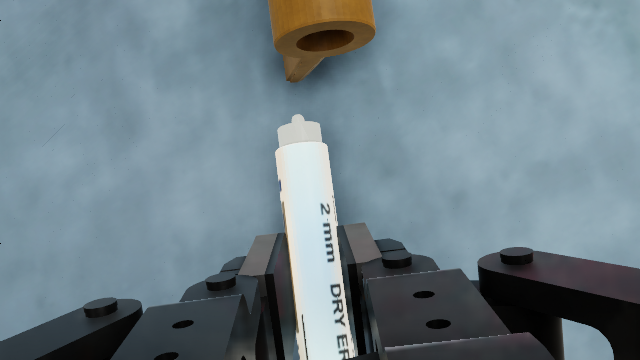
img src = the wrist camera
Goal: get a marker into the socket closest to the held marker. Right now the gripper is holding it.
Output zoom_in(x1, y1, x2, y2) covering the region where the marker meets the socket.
zoom_in(90, 20, 400, 330)
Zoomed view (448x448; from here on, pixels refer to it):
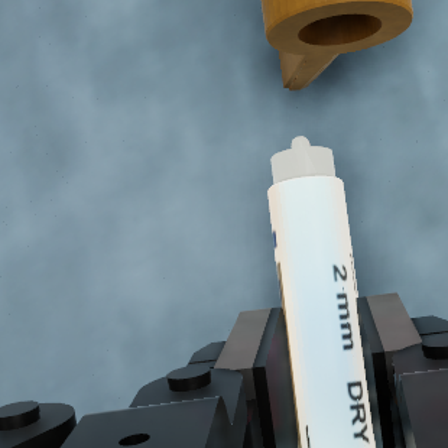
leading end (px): (299, 136)
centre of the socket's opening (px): (340, 30)
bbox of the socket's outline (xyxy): [298, 13, 382, 45]
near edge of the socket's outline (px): (339, 15)
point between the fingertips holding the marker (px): (327, 374)
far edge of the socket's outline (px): (340, 44)
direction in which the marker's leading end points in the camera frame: [-0.12, -0.98, 0.18]
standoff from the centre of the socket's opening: 16.4 mm
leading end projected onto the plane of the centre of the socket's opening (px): (287, 46)
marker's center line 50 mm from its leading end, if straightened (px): (338, 424)
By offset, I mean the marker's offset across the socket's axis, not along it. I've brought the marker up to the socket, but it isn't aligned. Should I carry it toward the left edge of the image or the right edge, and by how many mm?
The right edge, 9.6 mm
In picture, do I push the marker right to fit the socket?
Yes
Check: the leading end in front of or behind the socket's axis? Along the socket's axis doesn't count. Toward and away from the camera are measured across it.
behind
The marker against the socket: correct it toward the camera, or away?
toward the camera
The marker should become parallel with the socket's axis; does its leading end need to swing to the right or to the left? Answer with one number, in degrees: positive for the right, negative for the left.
-1
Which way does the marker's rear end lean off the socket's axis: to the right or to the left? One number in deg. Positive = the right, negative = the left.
-1
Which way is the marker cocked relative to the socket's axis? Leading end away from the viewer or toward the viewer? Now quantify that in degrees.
away, 4°
